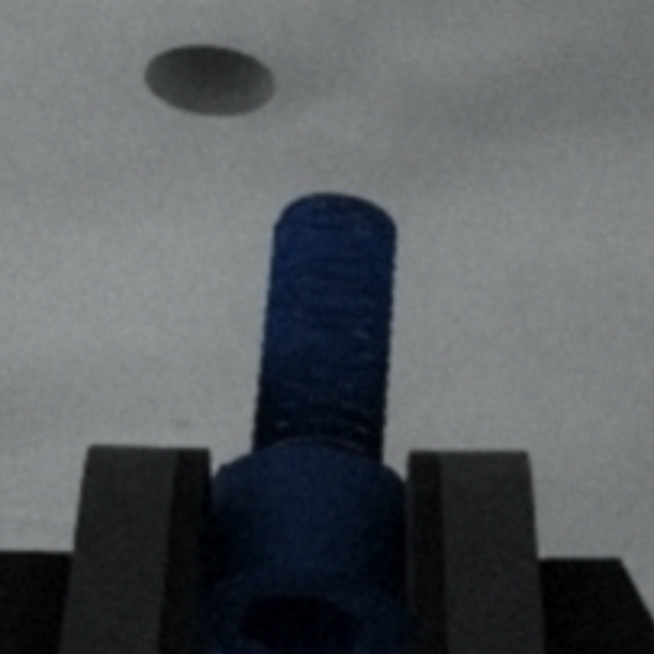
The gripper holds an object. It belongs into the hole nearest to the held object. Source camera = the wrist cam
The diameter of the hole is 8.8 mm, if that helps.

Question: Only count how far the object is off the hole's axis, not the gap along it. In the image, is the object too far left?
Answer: No

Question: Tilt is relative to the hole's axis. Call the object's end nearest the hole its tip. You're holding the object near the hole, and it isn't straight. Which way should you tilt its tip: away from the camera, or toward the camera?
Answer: toward

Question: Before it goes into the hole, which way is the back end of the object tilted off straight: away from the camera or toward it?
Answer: The back end is tilted 10° toward the camera.

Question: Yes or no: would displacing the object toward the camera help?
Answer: Yes

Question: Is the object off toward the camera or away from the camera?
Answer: away from the camera
